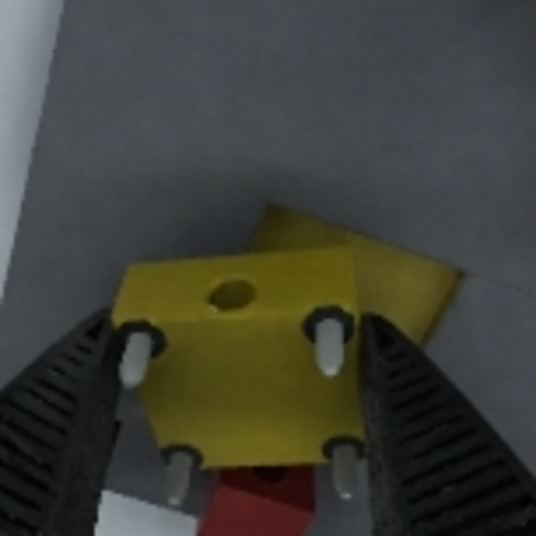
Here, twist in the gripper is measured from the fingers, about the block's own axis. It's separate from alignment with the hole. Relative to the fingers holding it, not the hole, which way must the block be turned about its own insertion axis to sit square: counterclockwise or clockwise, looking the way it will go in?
Clockwise
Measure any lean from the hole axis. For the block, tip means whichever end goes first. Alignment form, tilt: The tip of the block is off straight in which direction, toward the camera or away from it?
The tip is off straight by 12° toward the camera.
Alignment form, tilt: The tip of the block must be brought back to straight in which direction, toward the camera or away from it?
The tip must be brought back 12° away from the camera.
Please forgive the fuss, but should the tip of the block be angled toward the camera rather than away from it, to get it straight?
No
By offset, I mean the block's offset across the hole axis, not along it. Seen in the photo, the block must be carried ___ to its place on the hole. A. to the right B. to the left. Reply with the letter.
A
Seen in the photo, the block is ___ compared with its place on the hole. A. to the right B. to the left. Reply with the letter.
B
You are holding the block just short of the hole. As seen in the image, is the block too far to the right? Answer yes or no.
No
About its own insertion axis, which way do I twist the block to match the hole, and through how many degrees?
Clockwise, through 27 degrees.
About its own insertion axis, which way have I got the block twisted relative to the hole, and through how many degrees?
Counterclockwise, through 27 degrees.
